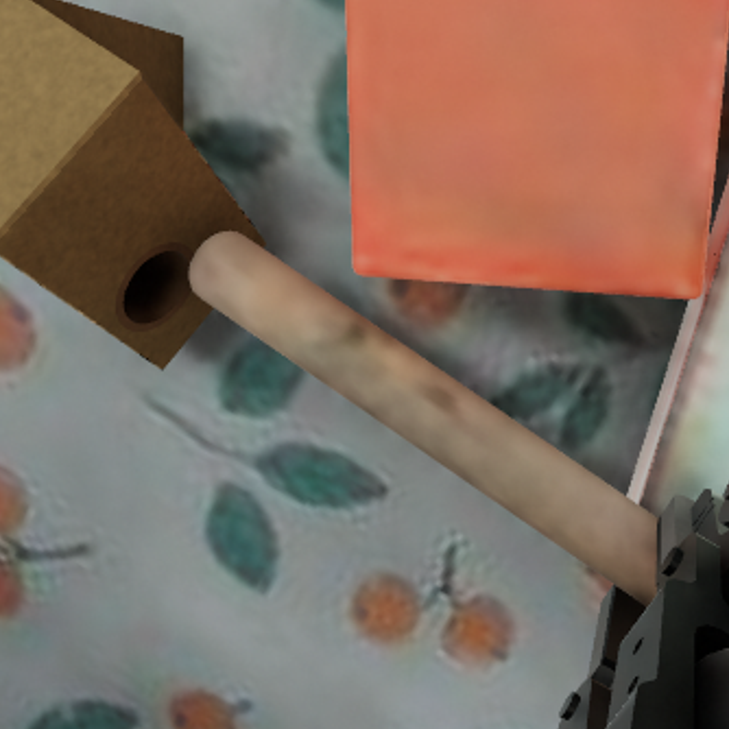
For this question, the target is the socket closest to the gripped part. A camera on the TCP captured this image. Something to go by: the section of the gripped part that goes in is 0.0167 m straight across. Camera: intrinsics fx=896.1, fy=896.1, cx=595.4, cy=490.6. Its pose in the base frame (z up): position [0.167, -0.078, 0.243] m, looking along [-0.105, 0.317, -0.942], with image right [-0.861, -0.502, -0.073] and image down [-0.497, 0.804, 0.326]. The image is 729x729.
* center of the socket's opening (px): (157, 287)
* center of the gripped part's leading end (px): (206, 255)
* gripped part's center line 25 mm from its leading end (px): (296, 318)
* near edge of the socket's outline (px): (134, 273)
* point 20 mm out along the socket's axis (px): (228, 336)
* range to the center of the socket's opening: 22.8 cm
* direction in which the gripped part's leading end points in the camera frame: [-0.82, -0.56, 0.07]
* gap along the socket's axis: 6.6 mm
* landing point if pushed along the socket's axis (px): (182, 239)
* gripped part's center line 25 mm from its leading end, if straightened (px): (296, 316)
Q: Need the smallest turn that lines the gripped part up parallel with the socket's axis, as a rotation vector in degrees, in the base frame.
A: [0, 1, 1]
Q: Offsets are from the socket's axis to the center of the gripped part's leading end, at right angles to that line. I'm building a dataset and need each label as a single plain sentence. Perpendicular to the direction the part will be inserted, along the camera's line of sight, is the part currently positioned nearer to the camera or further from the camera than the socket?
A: It is positioned nearer to the camera.
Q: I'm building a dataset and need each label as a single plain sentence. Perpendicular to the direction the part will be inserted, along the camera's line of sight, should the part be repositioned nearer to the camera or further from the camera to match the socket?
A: It should be repositioned further from the camera.
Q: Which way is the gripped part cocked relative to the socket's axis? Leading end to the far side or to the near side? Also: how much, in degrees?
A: 1 degree to the near side
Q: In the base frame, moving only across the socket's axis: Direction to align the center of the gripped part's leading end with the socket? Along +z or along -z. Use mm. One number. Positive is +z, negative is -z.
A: +1.9
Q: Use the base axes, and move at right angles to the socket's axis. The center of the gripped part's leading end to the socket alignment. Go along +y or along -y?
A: +y
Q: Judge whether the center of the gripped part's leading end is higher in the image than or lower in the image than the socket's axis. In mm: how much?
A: 11.9 mm higher
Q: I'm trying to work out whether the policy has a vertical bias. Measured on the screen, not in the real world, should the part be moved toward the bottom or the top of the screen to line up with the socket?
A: Bottom
